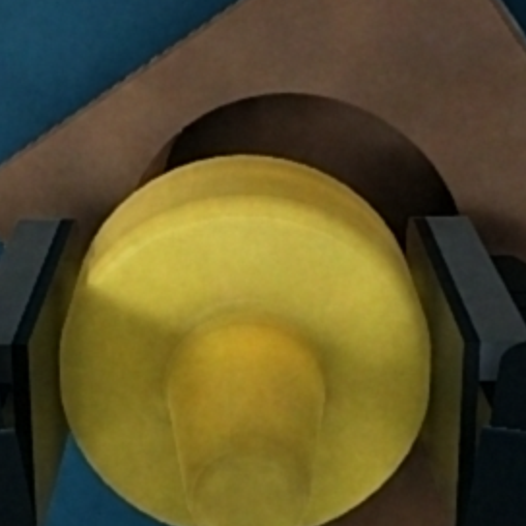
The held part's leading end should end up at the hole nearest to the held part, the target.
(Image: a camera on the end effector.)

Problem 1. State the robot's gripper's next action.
Swing the held part's tail end 9 deg left, pivoting on its leading end. Shift the held part 3.1 mm right and 4.3 mm to the near side. Then guide it straight in.
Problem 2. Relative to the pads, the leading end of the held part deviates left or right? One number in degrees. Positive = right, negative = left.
0
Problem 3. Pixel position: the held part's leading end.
(244, 316)
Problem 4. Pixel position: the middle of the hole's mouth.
(291, 263)
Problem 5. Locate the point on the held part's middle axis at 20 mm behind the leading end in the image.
(246, 396)
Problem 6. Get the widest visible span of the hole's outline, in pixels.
350
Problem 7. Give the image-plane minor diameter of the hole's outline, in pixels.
330
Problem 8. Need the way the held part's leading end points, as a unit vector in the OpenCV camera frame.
[0.00, -0.25, 0.97]
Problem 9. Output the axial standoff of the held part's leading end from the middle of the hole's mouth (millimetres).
12.1
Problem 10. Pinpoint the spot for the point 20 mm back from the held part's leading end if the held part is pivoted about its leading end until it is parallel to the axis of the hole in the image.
(217, 382)
